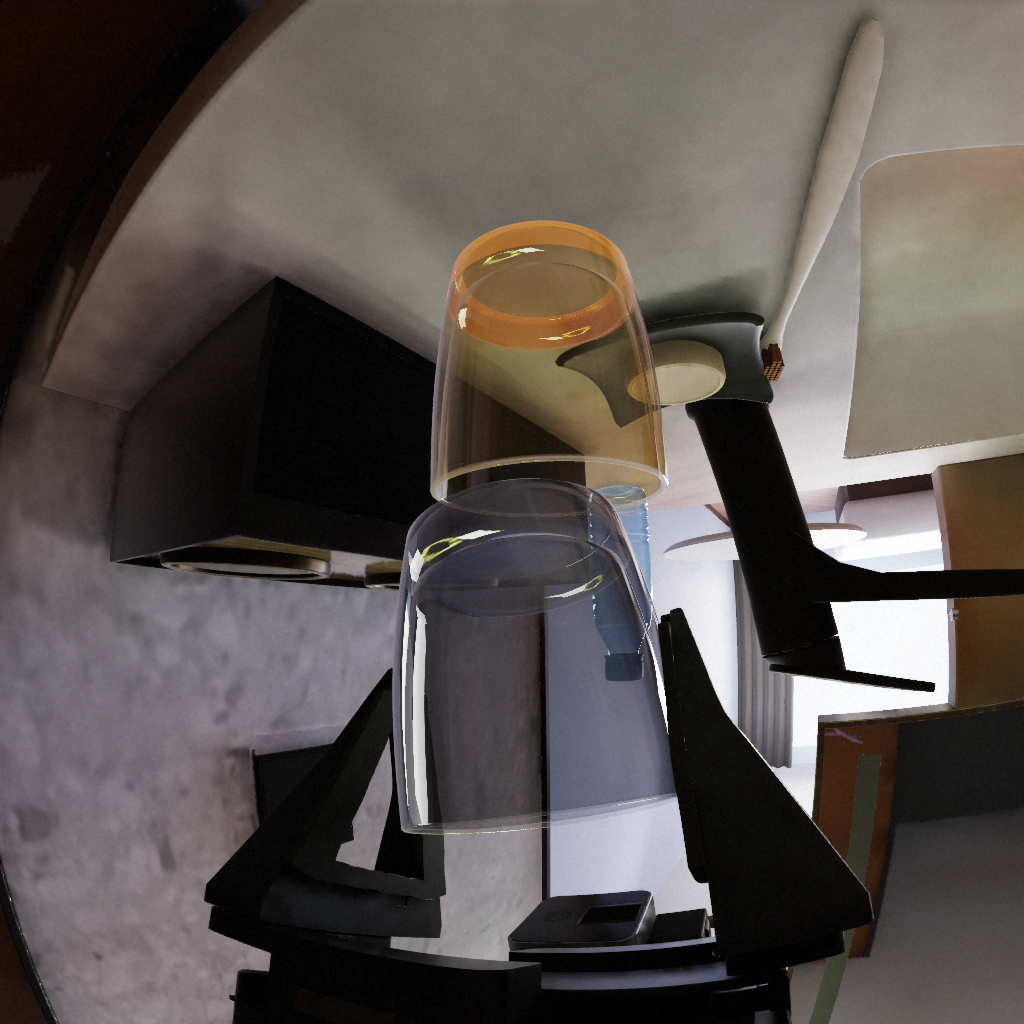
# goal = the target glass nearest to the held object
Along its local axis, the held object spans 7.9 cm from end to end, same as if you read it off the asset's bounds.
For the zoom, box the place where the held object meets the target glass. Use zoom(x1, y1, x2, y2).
zoom(300, 400, 820, 920)
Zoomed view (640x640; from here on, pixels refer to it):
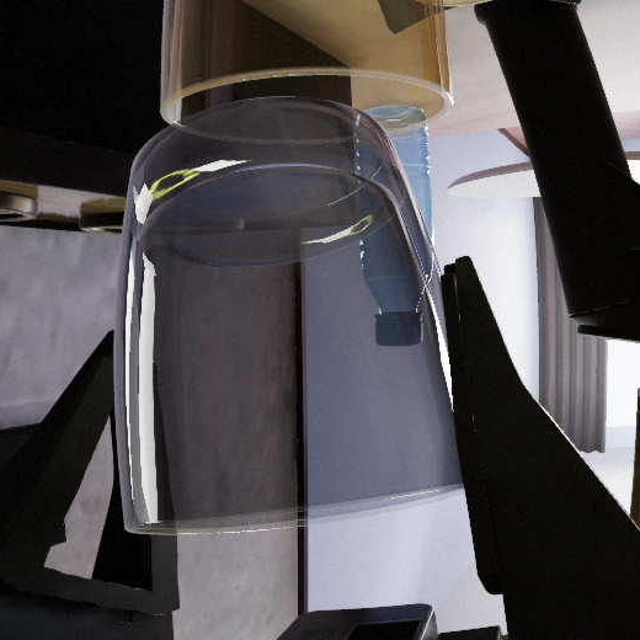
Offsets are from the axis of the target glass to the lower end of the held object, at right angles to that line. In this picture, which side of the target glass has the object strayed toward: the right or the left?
It has strayed toward the left.
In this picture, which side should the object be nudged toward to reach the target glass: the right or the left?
It should be nudged toward the right.
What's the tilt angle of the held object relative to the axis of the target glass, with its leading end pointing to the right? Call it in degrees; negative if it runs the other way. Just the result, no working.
-6.2
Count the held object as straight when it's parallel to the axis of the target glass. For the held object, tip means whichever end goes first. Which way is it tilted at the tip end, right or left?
left
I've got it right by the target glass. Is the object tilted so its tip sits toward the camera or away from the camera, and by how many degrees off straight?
Tip away from the camera, 19.9°
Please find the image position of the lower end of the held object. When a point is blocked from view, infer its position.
(262, 168)
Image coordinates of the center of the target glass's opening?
(307, 116)
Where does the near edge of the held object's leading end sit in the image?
(249, 93)
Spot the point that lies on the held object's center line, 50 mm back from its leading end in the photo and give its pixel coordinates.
(289, 378)
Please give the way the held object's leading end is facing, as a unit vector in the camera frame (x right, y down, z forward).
[-0.11, -0.84, 0.52]
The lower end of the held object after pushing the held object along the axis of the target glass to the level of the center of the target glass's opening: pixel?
(261, 114)
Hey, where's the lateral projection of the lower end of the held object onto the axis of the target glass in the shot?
(308, 169)
